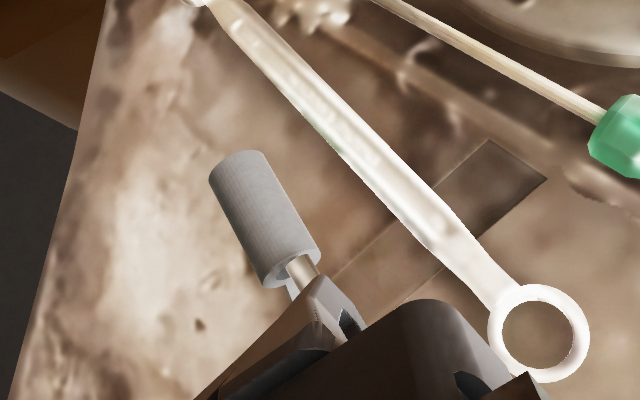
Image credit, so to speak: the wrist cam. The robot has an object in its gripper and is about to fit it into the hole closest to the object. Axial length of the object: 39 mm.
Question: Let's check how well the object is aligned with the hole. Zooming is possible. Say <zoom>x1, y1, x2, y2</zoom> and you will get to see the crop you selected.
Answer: <zoom>240, 220, 350, 330</zoom>
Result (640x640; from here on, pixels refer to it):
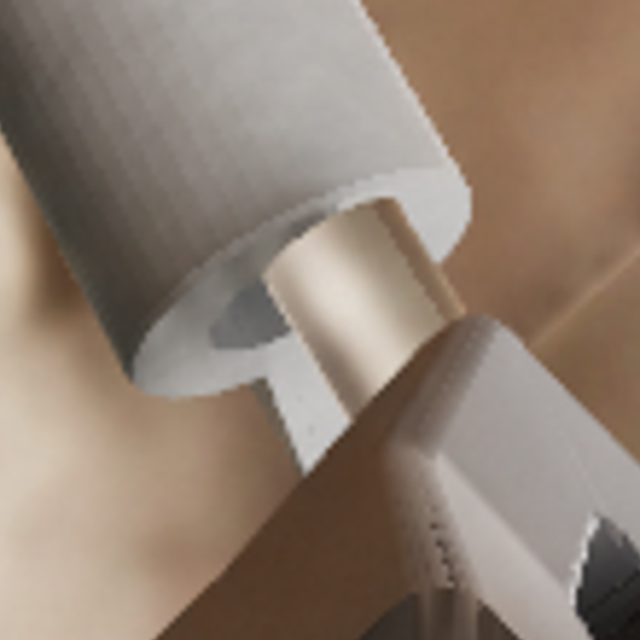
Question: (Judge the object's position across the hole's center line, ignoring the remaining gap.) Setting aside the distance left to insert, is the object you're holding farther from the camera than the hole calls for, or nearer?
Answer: Nearer
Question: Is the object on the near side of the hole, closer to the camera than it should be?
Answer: Yes
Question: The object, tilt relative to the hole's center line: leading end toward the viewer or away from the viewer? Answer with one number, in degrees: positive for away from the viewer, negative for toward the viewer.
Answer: -4
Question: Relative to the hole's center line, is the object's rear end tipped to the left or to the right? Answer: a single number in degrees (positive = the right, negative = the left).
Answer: 2
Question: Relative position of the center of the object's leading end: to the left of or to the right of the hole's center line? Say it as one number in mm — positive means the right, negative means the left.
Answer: 2.5
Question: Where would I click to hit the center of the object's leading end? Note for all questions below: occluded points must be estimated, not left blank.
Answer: x=330, y=241
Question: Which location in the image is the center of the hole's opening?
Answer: x=303, y=291
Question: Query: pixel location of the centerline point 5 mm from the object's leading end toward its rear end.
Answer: x=380, y=324
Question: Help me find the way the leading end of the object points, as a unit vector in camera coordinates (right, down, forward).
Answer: [-0.51, -0.79, 0.34]
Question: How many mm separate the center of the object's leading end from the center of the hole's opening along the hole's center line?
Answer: 2.8 mm
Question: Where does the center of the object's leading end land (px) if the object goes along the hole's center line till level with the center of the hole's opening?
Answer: x=305, y=196
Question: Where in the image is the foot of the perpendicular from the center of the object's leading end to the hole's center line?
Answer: x=327, y=334
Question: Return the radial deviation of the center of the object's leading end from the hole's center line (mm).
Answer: 12.9
